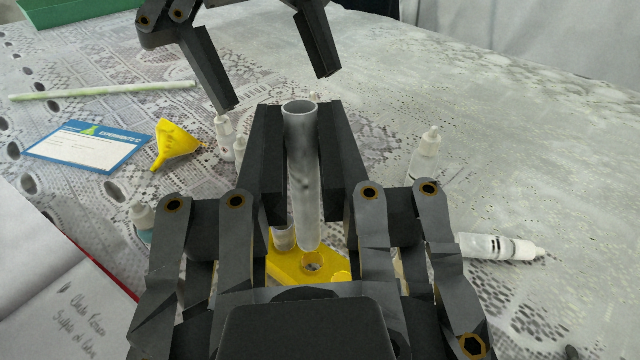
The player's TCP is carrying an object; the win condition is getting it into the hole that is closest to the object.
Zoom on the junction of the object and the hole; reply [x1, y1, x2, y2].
[240, 170, 380, 310]
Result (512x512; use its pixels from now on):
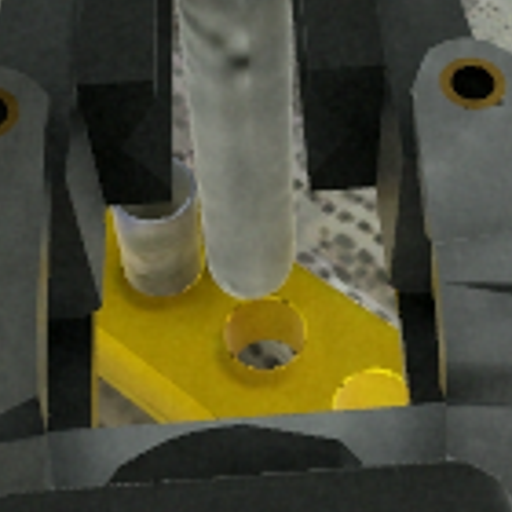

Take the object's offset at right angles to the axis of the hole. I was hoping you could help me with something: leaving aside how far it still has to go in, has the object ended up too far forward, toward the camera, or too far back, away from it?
forward

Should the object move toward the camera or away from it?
away

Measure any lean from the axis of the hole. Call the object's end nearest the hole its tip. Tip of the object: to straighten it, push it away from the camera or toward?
Away

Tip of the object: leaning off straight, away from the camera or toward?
Toward

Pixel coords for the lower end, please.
(251, 274)

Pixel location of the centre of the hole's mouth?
(265, 331)

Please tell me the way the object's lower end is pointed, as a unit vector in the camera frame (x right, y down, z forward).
[0.02, 0.78, 0.62]

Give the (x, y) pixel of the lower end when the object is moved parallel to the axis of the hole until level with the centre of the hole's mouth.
(257, 352)
